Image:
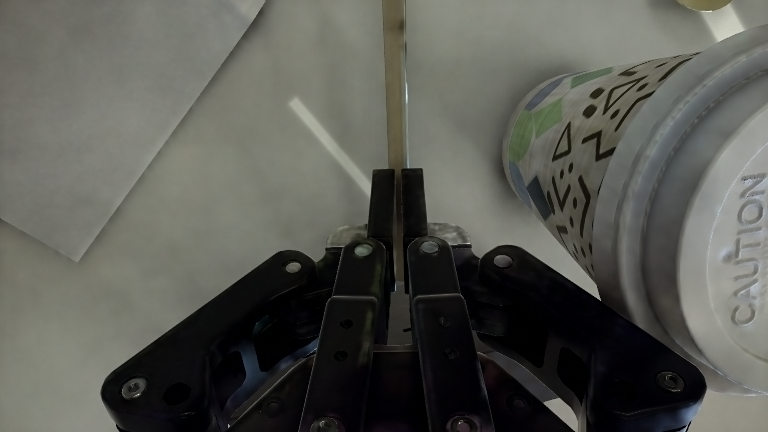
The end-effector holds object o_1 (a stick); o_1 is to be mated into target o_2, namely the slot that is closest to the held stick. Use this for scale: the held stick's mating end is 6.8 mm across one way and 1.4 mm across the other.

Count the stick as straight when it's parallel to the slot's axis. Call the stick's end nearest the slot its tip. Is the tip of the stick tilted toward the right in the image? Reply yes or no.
no

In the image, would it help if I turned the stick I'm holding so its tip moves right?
Yes

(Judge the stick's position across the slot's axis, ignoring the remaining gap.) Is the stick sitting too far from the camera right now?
Yes

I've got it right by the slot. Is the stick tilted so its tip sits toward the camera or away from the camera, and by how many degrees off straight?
Tip away from the camera, 6°

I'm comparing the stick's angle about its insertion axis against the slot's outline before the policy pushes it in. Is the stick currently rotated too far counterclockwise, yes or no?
No.

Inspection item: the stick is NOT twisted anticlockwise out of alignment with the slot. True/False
True

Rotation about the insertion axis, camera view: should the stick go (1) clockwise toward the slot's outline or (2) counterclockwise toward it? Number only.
2

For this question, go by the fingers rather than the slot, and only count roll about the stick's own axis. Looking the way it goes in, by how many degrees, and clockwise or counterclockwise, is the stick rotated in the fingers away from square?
It's rotated 20° clockwise away from square.

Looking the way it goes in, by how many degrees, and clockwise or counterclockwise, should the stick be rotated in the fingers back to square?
It should be rotated 20° counterclockwise back to square.

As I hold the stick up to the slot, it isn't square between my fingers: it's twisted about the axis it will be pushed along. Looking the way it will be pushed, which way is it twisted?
Clockwise

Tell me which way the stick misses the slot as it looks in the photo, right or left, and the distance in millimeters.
Left, 0.7 millimeters

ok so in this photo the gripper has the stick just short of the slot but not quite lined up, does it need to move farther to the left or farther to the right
farther to the right
